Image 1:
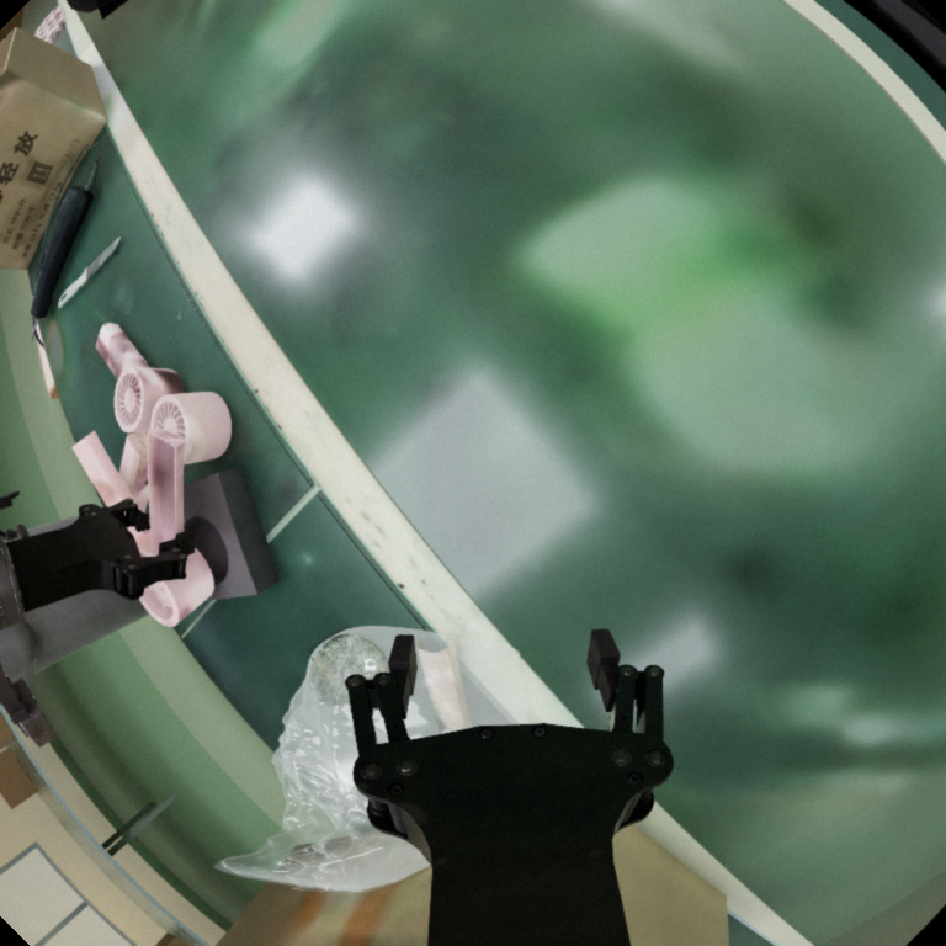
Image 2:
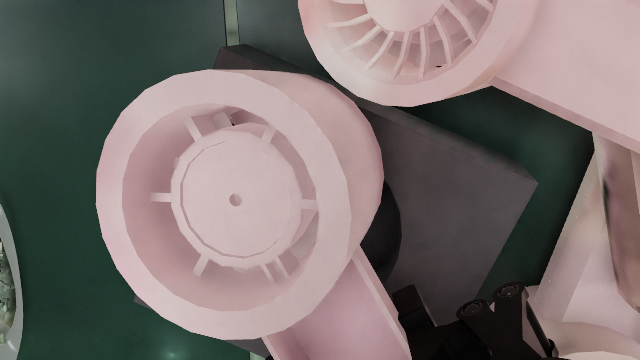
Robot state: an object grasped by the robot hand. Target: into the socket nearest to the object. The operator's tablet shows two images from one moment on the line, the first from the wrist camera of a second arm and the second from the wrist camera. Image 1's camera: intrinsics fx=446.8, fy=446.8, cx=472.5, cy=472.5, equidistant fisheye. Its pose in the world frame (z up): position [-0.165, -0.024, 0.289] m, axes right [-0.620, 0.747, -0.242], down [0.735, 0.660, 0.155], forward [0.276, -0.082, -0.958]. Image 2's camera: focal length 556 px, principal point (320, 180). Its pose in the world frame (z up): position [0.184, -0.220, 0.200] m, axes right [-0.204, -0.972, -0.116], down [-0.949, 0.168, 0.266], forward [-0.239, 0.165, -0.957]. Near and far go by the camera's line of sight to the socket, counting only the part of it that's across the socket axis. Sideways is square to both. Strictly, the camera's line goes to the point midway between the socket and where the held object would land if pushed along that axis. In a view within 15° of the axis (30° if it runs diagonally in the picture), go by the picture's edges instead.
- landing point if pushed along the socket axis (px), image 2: (289, 166)
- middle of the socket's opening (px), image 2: (303, 232)
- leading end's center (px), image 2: (284, 173)
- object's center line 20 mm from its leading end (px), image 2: (261, 186)
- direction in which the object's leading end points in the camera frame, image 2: [0.26, -0.18, 0.95]
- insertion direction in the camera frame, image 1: [0.24, -0.16, 0.96]
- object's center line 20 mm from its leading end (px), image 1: (175, 580)
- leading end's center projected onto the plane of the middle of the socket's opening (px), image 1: (196, 566)
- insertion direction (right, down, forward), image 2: [0.12, -0.27, 0.96]
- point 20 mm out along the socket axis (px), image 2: (293, 256)

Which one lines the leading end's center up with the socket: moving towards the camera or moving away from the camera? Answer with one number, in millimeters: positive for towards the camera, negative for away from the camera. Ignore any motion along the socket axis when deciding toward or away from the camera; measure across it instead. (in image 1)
19.9

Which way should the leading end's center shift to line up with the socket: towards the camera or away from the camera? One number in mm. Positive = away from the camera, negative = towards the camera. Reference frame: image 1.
-19.9
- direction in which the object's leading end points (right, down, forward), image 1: [0.21, -0.31, 0.93]
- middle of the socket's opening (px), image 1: (203, 551)

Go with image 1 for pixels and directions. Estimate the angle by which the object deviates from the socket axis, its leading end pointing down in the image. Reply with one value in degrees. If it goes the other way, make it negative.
-9

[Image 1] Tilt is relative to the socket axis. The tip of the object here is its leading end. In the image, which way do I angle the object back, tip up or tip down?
Tip down
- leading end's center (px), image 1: (190, 569)

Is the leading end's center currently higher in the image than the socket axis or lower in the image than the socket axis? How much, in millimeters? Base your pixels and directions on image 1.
10.1 mm lower

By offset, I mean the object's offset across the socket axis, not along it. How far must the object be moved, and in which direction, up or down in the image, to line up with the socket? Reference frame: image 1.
10.1 mm up
